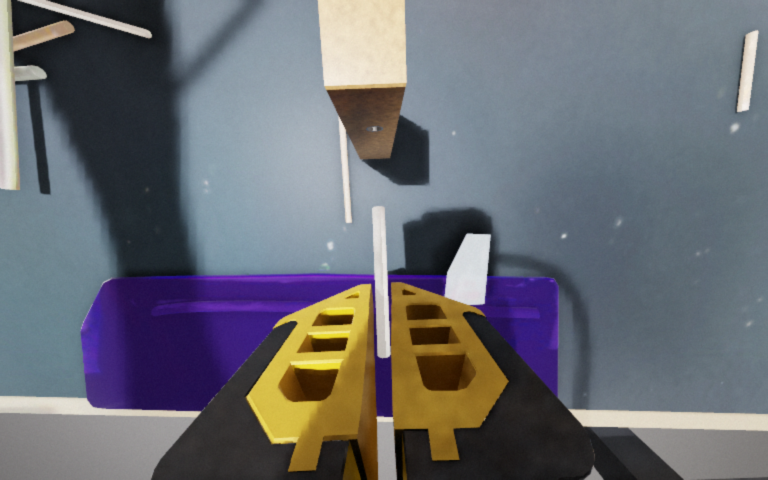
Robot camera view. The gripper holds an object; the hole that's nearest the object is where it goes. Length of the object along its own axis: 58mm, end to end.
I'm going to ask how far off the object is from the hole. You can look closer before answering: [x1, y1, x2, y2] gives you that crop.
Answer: [240, 90, 470, 320]
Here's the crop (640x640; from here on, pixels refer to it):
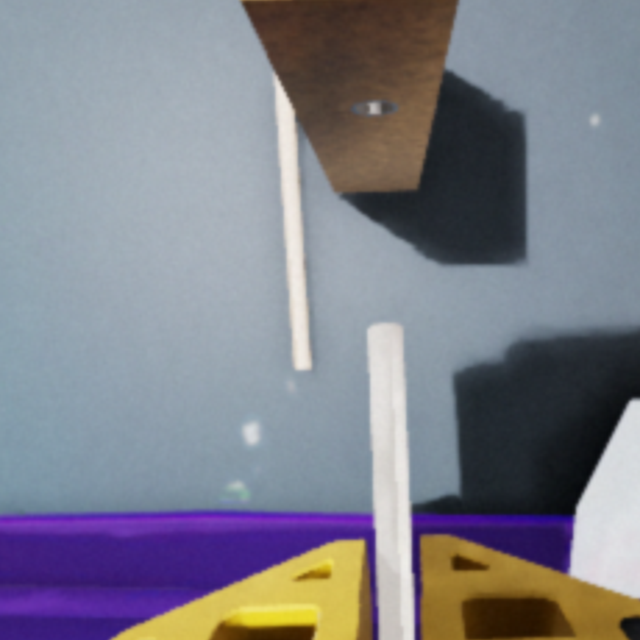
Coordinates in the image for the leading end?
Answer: (385, 326)
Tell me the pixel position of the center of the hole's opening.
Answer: (374, 108)
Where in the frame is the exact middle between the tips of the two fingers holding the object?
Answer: (394, 558)
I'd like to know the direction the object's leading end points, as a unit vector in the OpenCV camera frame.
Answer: [-0.04, -1.00, 0.07]
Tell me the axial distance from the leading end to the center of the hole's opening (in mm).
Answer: 31.0 mm
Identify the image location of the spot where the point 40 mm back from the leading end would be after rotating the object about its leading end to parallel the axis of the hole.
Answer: (397, 589)
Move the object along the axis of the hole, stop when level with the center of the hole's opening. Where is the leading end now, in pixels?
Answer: (374, 96)
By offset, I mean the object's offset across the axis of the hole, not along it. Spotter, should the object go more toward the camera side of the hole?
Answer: No
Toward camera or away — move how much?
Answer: 5.3 mm away from the camera.
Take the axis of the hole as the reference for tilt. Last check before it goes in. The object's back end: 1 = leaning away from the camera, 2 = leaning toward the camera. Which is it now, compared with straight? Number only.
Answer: 2
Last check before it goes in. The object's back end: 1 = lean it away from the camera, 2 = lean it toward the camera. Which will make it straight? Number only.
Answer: 1
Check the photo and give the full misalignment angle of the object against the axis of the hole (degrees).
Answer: 13 deg
